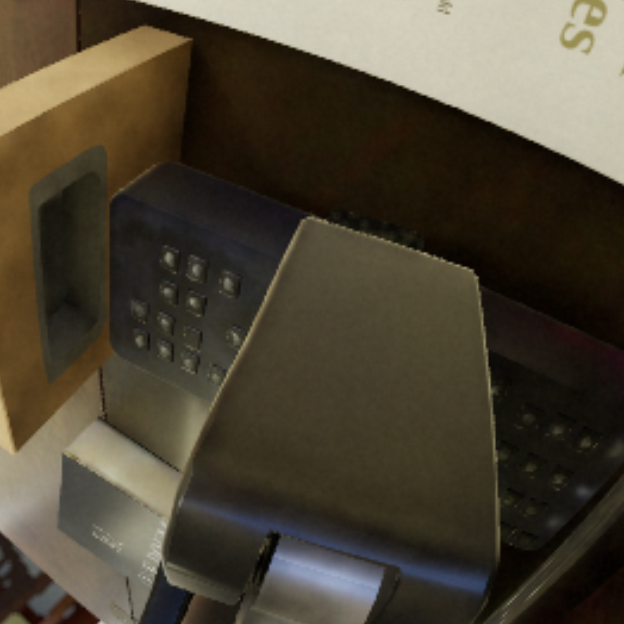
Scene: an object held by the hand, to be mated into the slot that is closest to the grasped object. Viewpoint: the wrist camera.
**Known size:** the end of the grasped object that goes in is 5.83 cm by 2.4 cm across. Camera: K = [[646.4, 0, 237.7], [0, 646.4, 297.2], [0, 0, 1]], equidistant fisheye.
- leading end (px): (130, 258)
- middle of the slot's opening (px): (72, 272)
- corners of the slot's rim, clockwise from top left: (36, 207), (100, 164), (100, 320), (51, 367)
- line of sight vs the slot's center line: 60 degrees
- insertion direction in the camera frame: [-0.87, -0.41, 0.27]
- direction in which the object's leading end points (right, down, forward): [-0.88, -0.40, 0.27]
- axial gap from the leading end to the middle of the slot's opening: 13.6 mm
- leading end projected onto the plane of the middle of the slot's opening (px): (92, 239)
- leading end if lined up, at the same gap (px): (110, 292)

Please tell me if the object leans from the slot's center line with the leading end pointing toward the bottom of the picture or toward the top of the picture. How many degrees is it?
down, 1 degree

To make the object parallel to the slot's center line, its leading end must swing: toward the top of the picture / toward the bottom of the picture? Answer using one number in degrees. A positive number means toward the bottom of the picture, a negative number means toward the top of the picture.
-1
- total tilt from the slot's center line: 1 degree
